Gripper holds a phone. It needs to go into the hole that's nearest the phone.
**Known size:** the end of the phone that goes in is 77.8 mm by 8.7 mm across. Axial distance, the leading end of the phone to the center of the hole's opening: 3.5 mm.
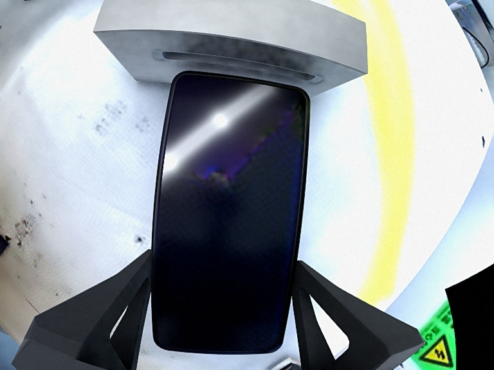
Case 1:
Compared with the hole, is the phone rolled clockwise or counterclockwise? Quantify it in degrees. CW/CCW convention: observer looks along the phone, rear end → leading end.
3 deg counterclockwise
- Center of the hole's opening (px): (241, 63)
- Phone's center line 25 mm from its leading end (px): (239, 120)
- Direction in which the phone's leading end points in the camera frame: [0.10, -0.99, 0.03]
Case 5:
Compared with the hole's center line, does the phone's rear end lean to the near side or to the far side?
Near side
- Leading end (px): (244, 79)
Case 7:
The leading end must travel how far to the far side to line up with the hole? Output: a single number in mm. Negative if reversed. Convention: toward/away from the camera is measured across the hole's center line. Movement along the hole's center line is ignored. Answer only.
-14.2
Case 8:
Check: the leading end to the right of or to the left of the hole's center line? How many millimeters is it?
2.6 mm right
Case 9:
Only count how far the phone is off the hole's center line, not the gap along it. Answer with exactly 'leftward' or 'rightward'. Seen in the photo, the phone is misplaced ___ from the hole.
rightward
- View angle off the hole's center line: 67 deg
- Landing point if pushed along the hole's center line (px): (244, 73)
